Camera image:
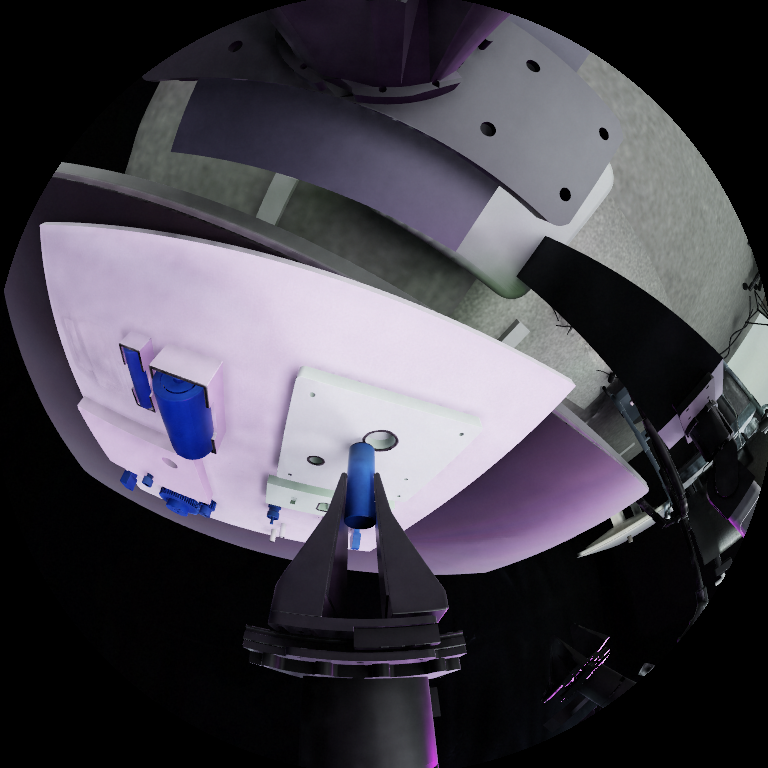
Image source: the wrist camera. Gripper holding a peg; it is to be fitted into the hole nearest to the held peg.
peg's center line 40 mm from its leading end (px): (360, 506)

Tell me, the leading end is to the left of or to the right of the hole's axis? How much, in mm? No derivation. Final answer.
left, 11 mm
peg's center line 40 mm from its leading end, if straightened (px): (359, 511)

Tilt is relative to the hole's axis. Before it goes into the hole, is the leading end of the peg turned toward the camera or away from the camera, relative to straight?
away
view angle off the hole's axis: 53.4 deg
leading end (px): (361, 450)

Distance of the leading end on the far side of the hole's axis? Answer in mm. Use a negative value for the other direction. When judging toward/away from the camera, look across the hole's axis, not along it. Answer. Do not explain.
7

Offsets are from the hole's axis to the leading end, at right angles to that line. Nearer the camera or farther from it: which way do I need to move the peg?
Nearer the camera.
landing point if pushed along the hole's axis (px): (361, 447)
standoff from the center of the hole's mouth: 2 mm
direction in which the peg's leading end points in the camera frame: [-0.04, -0.55, 0.84]
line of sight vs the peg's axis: 47.2 deg
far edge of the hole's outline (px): (379, 449)
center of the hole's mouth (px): (380, 441)
